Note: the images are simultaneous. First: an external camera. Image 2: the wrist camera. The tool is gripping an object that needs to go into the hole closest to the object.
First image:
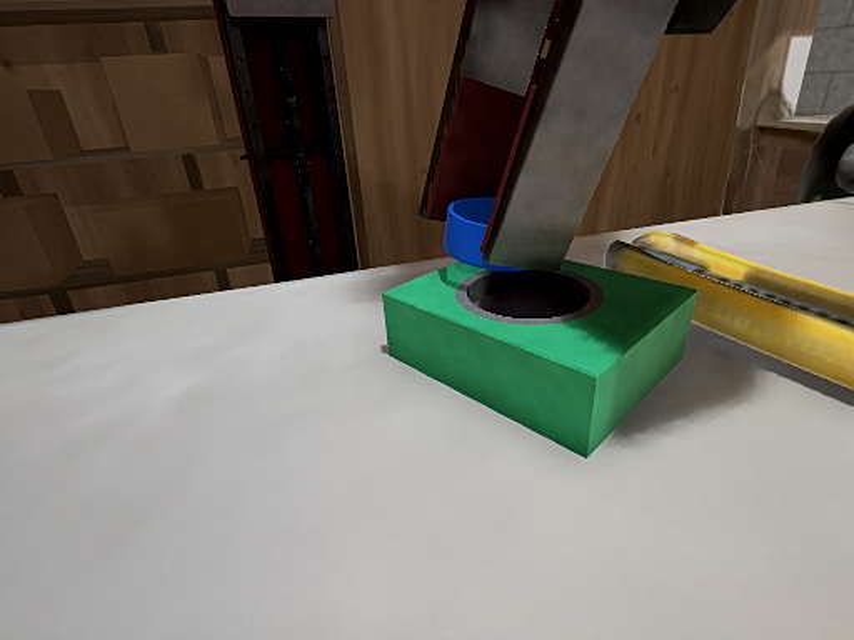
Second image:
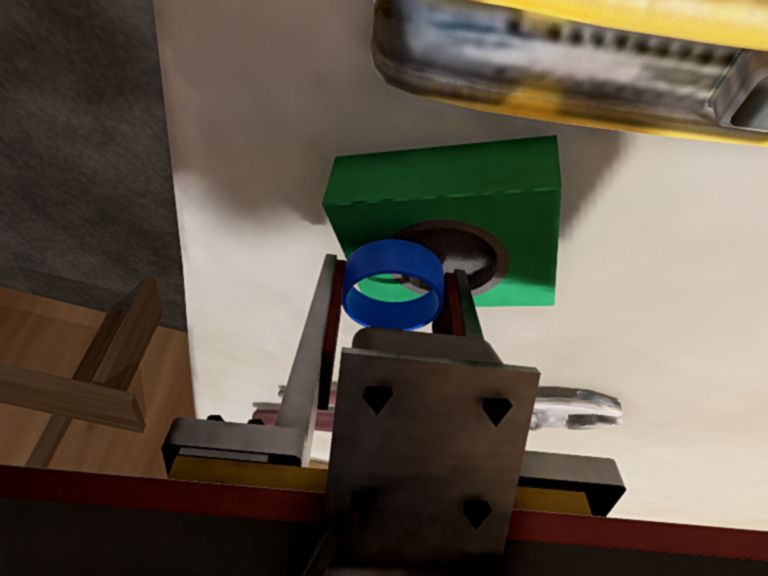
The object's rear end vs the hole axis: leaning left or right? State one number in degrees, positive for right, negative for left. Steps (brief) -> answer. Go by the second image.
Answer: Leading end at [393, 274]
10 mm back along its center line: [392, 298]
If it were straight, that would be at [389, 299]
The difference has a component of 3.1 px right
At about 3.16 px/mm, that's 3.1 / 3.16 = 1.0 mm
Its rear end leans asin(1.0 / 10) = 6° that way, so its leading end points left
Answer: 6

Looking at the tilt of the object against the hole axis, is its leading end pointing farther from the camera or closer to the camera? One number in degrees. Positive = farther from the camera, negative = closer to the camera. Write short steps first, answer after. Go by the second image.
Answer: If it were straight, the object would be seen about 53° from end-on
It's seen about 49° from end-on
Its rear end leans 53 - 49 = 4° closer to the camera, so its leading end points farther from the camera
Answer: 4

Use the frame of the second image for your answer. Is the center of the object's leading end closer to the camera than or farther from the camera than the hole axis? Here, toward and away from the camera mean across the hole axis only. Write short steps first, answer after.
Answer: The second image: leading end at [393, 274], hole at [445, 263]
The first image: leading end at [495, 249], hole at [527, 291]
Let g be the gap along the axis, d the offset away from the second image's camera, and s the offset to the right in the second image
s ≈ -16.6 mm
In the second image it looks 5.0 mm out along the axis: 0.78 g + 0.63 d + 0.04 s = 5.0
In the first image it looks 12.8 mm out along the axis: 0.92 g - 0.27 d - 0.3 s = 12.8
Solving: g = 8.2 mm, d = -1.1 mm
Answer: Closer
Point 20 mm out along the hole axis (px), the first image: [530, 224]
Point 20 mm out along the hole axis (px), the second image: [440, 312]
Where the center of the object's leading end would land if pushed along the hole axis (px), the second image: [396, 255]
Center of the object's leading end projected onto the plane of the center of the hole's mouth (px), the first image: [495, 274]

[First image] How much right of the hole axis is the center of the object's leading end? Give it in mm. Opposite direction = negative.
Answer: -9.6

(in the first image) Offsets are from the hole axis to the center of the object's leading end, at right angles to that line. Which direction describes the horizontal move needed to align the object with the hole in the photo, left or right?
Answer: Right
